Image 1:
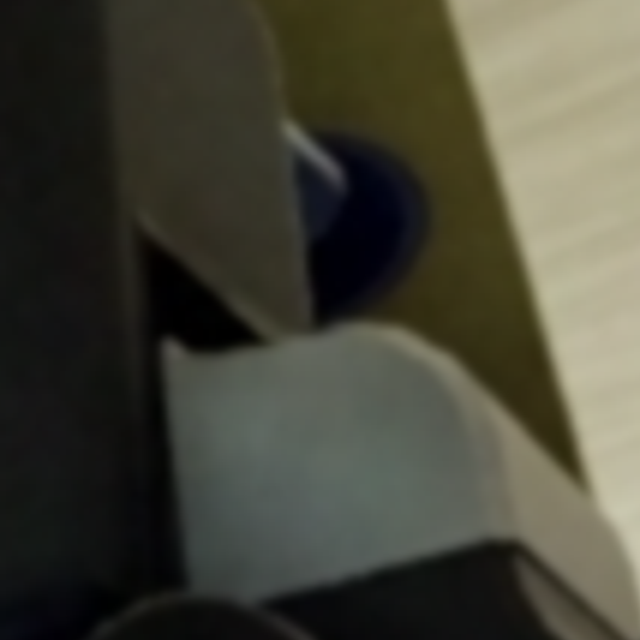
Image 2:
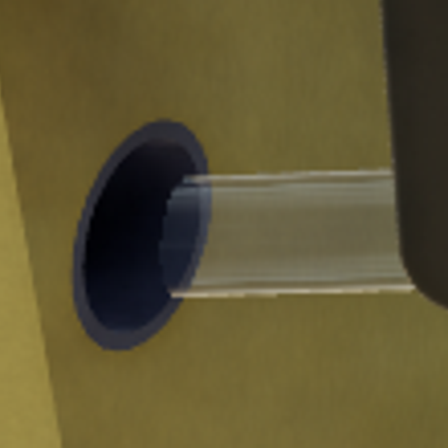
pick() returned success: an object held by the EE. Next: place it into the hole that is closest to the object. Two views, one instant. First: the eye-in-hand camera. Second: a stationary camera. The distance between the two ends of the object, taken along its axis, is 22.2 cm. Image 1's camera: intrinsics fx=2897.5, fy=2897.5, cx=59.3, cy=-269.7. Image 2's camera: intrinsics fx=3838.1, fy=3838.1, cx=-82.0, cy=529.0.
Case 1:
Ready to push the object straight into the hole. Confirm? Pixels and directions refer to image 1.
Not yet. Tilt the object's back end 14° right, pivoting on its leading end. Then guide it straight in.

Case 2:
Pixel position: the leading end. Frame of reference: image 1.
[262, 214]

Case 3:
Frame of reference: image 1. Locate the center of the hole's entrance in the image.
[274, 234]

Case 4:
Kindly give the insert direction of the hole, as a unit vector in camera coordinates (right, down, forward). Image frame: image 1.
[0.26, 0.61, 0.75]

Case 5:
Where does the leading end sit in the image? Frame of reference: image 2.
[182, 236]

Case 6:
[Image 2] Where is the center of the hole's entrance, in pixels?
[143, 235]

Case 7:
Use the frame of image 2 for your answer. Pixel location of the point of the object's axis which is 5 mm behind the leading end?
[267, 233]

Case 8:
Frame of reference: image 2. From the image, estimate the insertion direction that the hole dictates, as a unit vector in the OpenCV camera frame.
[-0.85, -0.13, 0.51]

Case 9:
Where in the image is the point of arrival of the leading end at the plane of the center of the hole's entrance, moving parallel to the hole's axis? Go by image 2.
[144, 232]

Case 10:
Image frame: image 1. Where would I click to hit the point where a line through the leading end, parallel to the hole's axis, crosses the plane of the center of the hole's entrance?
[272, 236]

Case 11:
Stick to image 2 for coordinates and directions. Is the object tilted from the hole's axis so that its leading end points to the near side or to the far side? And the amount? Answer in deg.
Near side, 11°
